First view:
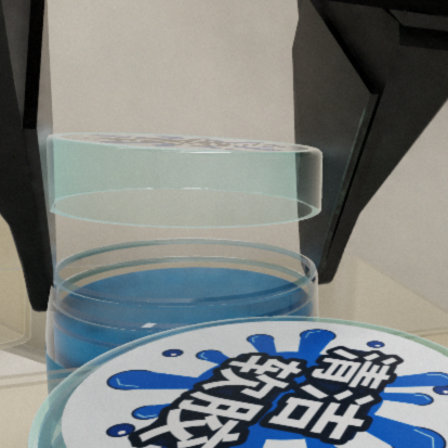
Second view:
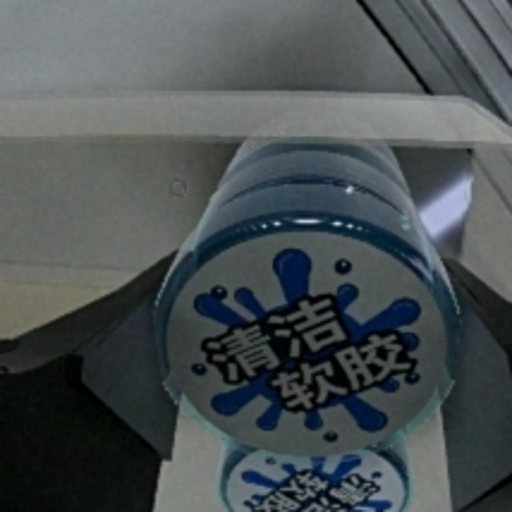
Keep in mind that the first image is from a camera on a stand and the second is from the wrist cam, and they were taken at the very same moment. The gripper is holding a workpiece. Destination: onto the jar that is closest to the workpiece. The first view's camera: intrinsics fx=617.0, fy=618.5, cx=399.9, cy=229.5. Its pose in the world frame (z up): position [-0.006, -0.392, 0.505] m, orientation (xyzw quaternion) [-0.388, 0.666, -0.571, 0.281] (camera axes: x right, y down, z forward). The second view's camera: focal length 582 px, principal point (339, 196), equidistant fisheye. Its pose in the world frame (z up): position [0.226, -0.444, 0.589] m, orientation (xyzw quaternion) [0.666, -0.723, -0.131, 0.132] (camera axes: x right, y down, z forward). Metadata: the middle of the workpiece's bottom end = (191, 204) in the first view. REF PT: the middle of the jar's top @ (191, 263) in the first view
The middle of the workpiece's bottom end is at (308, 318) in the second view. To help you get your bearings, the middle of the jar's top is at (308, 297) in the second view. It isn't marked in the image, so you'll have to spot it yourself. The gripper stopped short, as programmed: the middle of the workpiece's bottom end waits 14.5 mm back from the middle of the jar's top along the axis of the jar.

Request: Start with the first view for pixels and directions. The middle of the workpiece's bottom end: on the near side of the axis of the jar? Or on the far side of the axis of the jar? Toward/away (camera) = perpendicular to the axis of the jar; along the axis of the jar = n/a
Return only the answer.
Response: far side
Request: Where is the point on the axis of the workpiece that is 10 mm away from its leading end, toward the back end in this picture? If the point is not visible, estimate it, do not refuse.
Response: (191, 165)
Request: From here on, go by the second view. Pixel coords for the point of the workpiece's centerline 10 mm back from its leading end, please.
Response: (306, 343)
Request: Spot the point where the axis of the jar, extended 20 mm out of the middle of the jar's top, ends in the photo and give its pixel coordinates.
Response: (306, 343)
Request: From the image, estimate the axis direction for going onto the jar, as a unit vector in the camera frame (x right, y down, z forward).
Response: [-0.02, -0.37, 0.93]
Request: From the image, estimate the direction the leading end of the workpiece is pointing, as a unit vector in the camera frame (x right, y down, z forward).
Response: [-0.02, -0.35, 0.94]
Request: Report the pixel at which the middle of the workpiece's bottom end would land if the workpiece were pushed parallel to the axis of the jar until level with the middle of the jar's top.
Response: (309, 286)
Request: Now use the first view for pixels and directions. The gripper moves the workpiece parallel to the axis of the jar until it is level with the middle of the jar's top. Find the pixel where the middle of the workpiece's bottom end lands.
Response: (191, 260)
